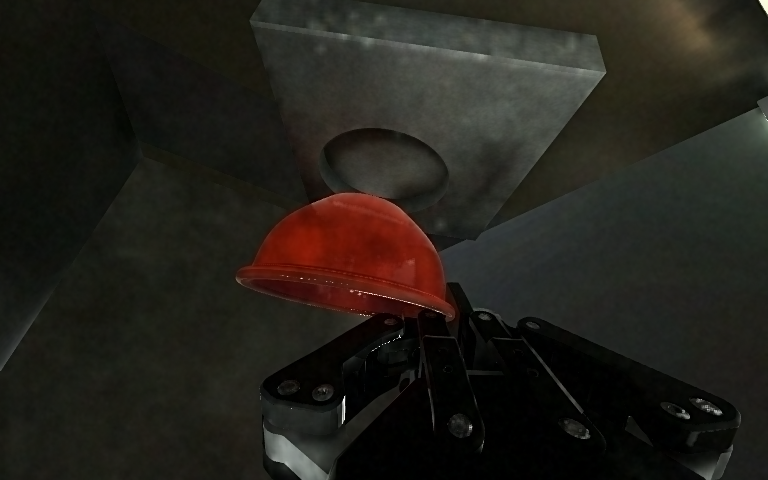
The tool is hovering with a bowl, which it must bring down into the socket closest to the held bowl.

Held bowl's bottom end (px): (365, 212)
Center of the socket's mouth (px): (382, 179)
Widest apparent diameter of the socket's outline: 132 px
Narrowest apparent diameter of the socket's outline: 83 px
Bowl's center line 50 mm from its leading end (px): (348, 298)
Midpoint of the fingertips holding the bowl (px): (437, 297)
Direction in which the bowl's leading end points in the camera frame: [0.16, -0.93, 0.33]
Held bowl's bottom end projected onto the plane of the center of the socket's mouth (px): (372, 178)
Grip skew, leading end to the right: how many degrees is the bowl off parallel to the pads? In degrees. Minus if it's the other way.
+7
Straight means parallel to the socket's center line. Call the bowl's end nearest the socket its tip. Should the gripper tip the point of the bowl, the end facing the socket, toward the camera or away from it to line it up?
Away from it
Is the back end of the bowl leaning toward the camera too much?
No
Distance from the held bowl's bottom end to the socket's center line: 6.4 mm
